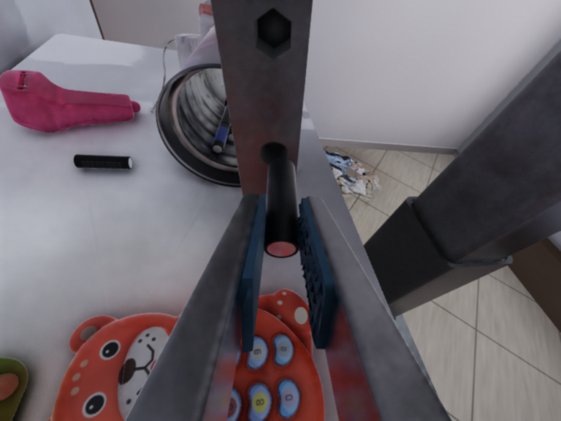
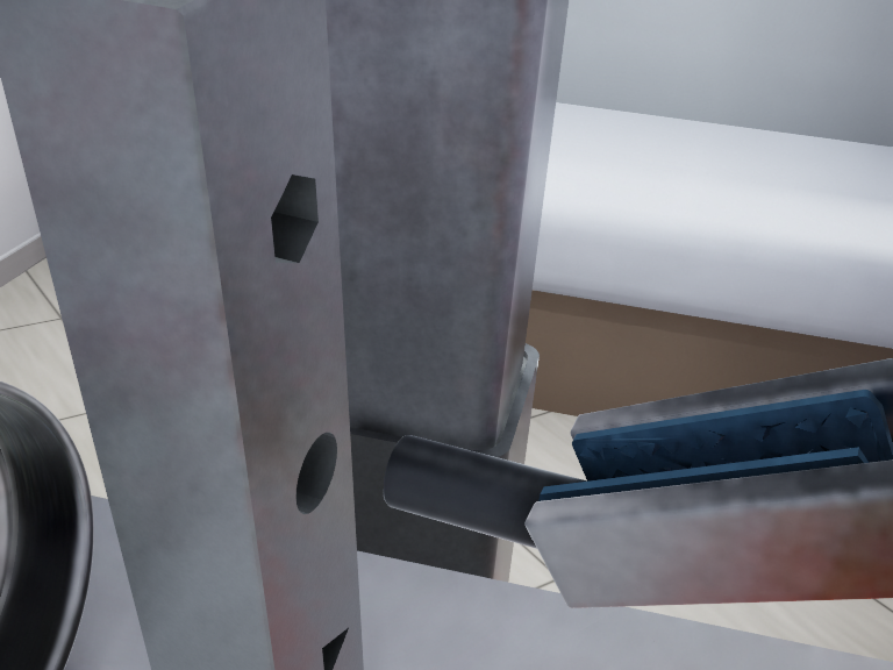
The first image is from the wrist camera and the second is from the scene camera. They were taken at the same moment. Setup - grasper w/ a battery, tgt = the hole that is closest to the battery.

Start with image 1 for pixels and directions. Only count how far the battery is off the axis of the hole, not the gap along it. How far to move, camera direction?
2.6 mm away from the camera.
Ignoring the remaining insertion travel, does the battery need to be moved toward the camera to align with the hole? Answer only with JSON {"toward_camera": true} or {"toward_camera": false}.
{"toward_camera": false}
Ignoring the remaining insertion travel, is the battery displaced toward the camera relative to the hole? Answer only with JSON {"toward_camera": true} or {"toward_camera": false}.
{"toward_camera": true}
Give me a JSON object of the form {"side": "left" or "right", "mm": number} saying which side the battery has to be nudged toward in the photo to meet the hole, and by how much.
{"side": "left", "mm": 4.5}
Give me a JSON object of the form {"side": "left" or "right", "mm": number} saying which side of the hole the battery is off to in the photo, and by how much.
{"side": "right", "mm": 4.5}
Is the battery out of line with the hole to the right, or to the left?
right
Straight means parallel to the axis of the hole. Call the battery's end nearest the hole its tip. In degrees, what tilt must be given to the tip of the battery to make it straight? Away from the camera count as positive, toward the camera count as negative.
-1.6°
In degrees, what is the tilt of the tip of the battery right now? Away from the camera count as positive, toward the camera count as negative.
+1.6°
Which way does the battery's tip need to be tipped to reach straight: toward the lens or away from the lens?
Toward the lens, by 1.6°.
